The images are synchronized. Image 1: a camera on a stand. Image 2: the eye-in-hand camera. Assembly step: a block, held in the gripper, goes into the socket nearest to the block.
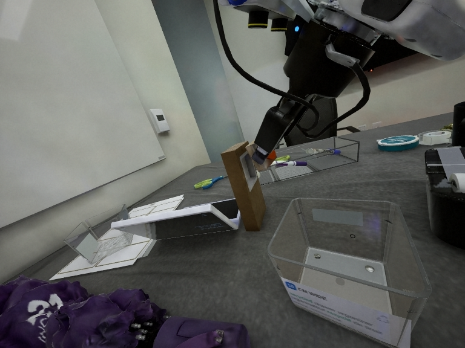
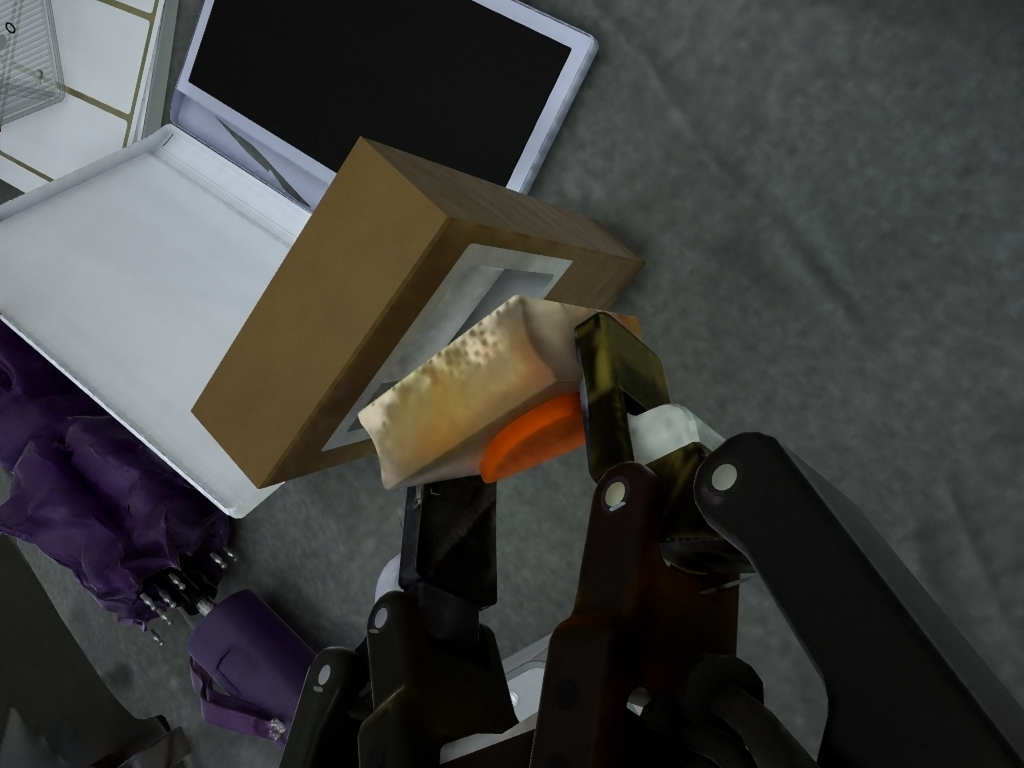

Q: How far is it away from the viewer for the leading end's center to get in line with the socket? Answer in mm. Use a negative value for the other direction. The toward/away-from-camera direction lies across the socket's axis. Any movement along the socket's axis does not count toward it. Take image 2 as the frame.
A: 24.7
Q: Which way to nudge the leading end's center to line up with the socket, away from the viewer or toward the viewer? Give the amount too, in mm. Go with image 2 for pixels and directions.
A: 24.7 mm away
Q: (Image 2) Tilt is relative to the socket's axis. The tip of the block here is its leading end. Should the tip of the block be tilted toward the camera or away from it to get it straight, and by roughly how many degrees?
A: Toward the camera, 4°
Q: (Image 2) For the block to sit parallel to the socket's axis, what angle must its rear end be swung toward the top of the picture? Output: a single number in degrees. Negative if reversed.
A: 21
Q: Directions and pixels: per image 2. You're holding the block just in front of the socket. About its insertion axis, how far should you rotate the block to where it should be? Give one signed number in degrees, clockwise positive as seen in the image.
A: +5°
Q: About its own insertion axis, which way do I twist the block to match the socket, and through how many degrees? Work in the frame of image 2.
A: Clockwise, through 5 degrees.
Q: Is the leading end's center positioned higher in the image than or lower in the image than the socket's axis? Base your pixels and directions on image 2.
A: higher
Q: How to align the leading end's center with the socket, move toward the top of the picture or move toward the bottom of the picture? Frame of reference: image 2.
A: down
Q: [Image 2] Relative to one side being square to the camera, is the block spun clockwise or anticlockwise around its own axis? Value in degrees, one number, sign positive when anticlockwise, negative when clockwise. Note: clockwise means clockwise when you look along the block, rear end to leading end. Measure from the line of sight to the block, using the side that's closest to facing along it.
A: 32
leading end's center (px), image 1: (257, 154)
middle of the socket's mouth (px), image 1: (249, 168)
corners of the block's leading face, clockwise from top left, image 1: (244, 147), (257, 137), (269, 159), (258, 172)
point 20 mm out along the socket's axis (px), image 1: (260, 167)
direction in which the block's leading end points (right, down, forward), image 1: [-0.66, 0.19, 0.72]
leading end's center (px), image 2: (502, 361)
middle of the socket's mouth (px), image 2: (459, 347)
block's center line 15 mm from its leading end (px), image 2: (528, 420)
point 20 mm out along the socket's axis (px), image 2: (511, 398)
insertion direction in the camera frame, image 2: [-0.70, -0.68, 0.24]
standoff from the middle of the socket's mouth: 18.4 mm
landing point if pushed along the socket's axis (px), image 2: (448, 308)
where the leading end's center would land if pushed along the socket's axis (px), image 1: (248, 156)
